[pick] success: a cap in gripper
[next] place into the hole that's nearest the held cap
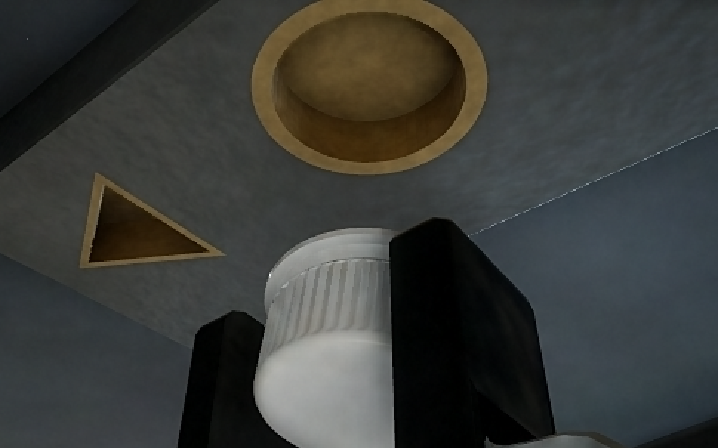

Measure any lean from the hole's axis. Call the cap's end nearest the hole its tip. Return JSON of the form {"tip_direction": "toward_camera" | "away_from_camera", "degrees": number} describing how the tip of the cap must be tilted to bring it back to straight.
{"tip_direction": "toward_camera", "degrees": 10}
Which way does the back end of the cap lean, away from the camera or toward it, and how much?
Toward the camera, 10 degrees.
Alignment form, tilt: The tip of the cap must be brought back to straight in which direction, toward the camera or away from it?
The tip must be brought back 10° toward the camera.
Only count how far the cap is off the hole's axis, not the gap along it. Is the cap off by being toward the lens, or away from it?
Away from the lens, 1.6 mm.
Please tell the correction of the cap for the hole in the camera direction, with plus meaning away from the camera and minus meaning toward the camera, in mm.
-1.6 mm
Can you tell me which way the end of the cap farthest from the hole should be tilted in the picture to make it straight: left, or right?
Right
